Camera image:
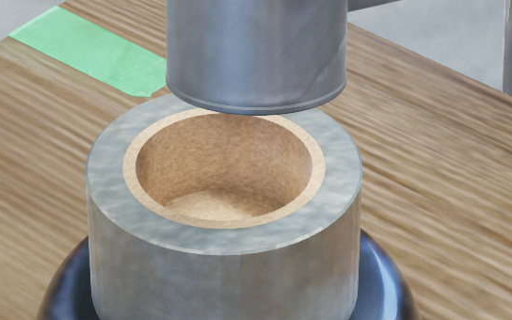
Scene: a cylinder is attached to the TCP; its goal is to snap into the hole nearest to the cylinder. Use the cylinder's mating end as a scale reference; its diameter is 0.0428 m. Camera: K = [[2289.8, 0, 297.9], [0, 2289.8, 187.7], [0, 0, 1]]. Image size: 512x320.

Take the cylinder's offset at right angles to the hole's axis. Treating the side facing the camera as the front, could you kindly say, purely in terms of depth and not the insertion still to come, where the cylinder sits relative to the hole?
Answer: In front of it

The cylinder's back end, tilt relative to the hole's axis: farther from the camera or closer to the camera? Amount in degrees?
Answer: farther, 12°

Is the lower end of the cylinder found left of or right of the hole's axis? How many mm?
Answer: right, 8 mm

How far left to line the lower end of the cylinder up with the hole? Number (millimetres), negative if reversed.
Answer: 8
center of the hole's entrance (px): (224, 165)
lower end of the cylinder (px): (256, 80)
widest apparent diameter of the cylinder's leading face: 181 px
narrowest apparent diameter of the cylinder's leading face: 71 px
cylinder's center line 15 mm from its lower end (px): (256, 21)
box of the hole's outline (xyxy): [135, 113, 312, 220]
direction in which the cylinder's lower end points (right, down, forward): [-0.01, 0.90, 0.43]
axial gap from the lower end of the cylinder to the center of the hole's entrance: 36 mm
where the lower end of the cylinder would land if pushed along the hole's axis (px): (255, 200)
